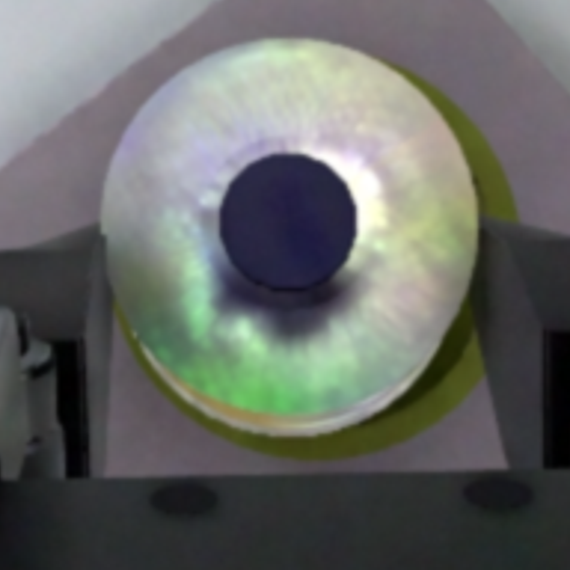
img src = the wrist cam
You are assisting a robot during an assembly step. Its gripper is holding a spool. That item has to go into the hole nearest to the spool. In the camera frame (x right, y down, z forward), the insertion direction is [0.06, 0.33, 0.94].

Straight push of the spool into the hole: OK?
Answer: Not yet. Move the spool 3.0 mm right and 3.5 mm up in the image. Then guide it straight in.
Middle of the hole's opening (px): [312, 247]
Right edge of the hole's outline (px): [494, 245]
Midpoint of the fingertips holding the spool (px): [286, 232]
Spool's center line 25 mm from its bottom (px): [287, 226]
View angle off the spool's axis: 9°
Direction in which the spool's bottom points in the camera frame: [0.07, 0.31, 0.95]
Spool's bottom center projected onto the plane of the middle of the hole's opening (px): [287, 277]
